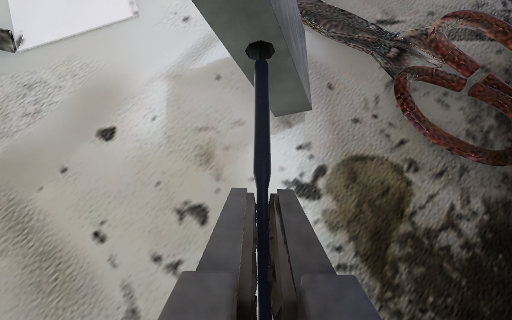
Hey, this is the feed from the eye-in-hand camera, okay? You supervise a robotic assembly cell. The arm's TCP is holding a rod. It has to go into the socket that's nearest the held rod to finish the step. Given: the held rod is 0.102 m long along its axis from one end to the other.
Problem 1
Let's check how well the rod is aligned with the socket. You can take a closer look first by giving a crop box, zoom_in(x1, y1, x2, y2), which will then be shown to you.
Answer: zoom_in(190, 10, 310, 130)
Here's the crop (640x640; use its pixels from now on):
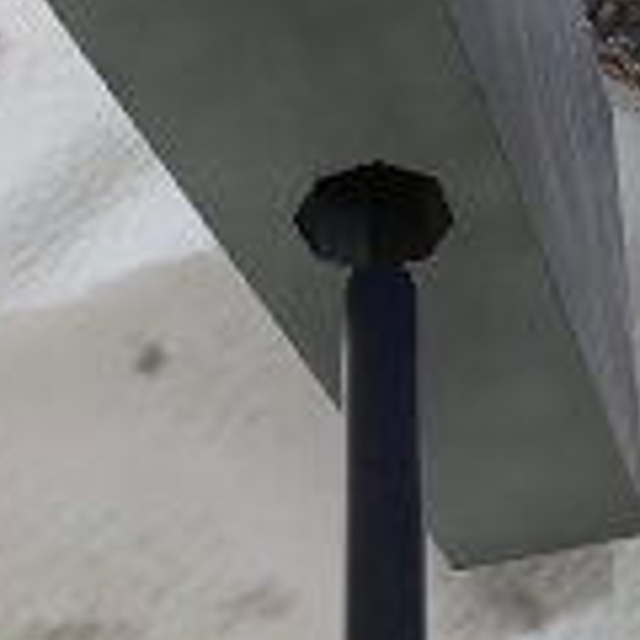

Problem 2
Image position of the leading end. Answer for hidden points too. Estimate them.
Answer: (380, 290)

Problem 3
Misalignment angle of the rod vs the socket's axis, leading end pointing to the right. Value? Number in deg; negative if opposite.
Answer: 1

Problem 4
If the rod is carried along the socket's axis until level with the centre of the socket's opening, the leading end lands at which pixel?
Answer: (378, 225)

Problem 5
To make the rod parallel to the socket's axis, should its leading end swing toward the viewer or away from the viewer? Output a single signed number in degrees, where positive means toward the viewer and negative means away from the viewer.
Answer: 14

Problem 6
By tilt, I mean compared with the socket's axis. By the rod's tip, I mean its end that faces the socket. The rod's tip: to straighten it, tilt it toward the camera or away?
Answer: Toward, by 14°.

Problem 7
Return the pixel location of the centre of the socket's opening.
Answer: (374, 220)
